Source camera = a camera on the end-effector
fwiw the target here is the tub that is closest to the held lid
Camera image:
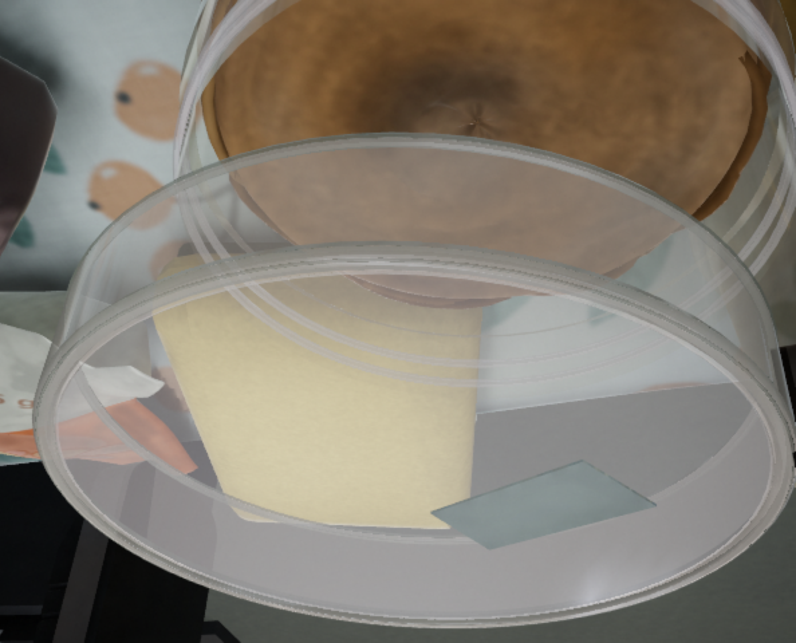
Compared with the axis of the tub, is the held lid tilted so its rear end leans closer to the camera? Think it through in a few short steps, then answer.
If it were straight, the held lid would be seen about 55° from end-on
It's seen about 57° from end-on
Its rear end leans 57 - 55 = 2° farther from the camera, so its leading end points closer to the camera
So: no

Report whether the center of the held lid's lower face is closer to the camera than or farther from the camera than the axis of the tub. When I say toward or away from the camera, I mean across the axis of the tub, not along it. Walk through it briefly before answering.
Leading end at [411, 390], tub at [478, 212]
Gap along the axis ≈ 24.2 mm
Pushed straight on, it lands at [418, 245]
Its miss has a component of 34.0 px farther from the camera
Scale that way ≈ 5.22 px/mm
Offset = 34.0 / 5.22 = 6.5 mm
So: farther

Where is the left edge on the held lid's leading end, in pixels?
[77, 378]

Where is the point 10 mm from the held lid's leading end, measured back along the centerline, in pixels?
[407, 462]

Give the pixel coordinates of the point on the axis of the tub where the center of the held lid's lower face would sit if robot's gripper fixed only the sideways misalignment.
[478, 359]

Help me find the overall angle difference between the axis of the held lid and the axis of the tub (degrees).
2
